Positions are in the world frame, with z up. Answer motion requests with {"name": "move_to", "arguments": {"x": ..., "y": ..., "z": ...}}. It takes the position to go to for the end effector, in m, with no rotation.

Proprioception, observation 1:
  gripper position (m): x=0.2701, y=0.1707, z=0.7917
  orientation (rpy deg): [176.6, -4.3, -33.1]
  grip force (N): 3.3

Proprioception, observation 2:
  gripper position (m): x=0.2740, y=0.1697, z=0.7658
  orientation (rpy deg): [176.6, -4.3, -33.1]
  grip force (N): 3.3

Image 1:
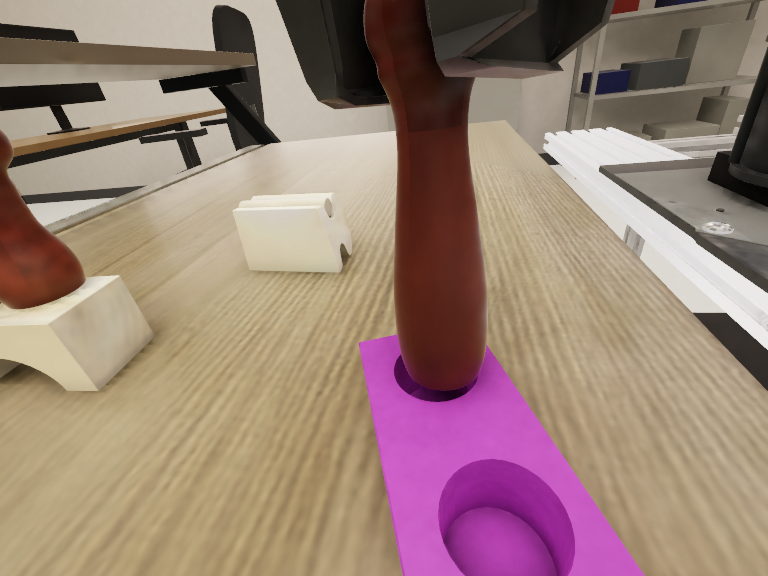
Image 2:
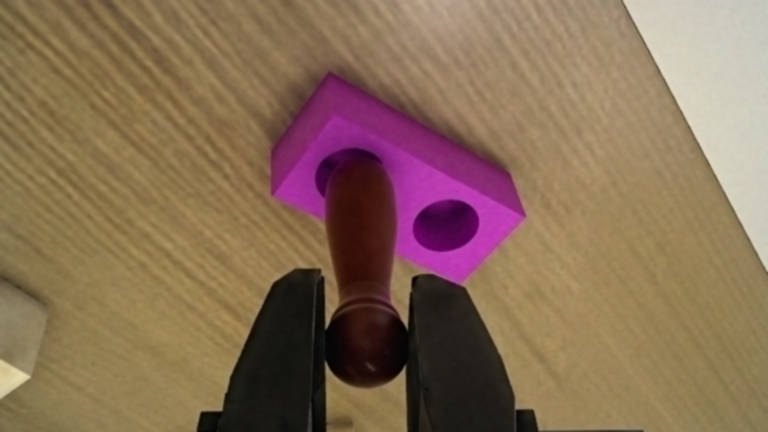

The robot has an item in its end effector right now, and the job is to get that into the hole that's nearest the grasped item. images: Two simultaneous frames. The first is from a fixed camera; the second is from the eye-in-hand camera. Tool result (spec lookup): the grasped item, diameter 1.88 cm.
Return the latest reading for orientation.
[176.6, -4.3, -33.1]
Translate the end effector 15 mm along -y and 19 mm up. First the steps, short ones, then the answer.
Now at x=0.2740, y=0.1697, z=0.7658
Move by x=0.0000, y=-0.0150, z=0.0190
x: 0.2740 + 0.0000 = 0.2740
y: 0.1697 - 0.0150 = 0.1547
z: 0.7658 + 0.0190 = 0.7848
=> {"name": "move_to", "arguments": {"x": 0.2740, "y": 0.1547, "z": 0.7848}}
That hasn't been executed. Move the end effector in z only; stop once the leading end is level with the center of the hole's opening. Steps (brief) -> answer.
Now at x=0.2740, y=0.1697, z=0.7658
Move by x=0.0000, y=0.0000, z=-0.0020
x: 0.2740 + 0.0000 = 0.2740
y: 0.1697 + 0.0000 = 0.1697
z: 0.7658 - 0.0020 = 0.7638
=> {"name": "move_to", "arguments": {"x": 0.2740, "y": 0.1697, "z": 0.7638}}
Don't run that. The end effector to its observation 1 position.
{"name": "move_to", "arguments": {"x": 0.2701, "y": 0.1707, "z": 0.7917}}
